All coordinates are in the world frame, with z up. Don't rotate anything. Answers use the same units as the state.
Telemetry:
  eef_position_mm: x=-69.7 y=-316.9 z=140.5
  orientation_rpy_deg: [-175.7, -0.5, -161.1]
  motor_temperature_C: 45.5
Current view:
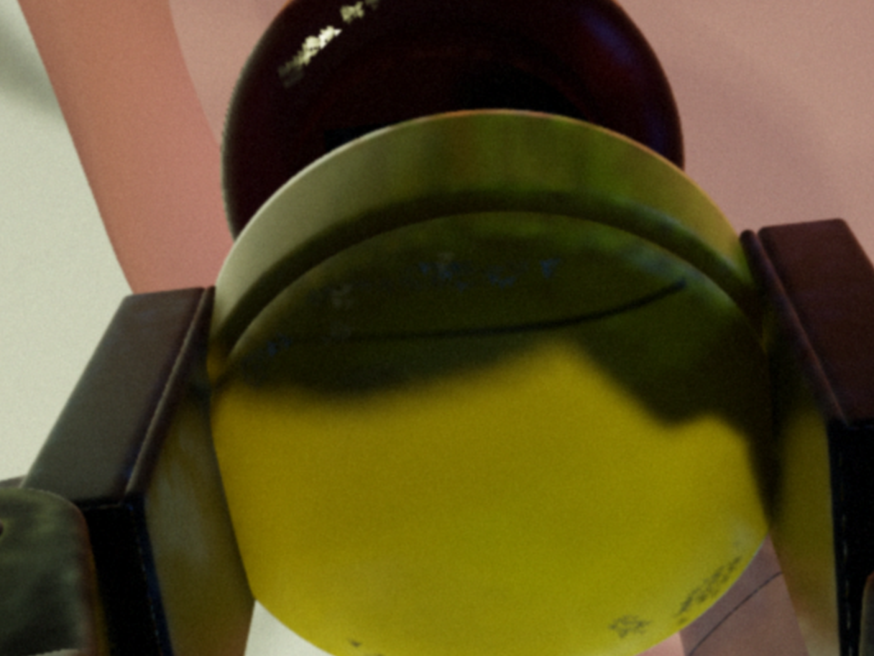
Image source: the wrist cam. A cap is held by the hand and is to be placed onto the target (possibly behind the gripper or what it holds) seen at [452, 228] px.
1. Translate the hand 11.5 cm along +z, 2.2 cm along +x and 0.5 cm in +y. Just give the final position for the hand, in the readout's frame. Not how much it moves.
x=-47.7 y=-311.9 z=255.5
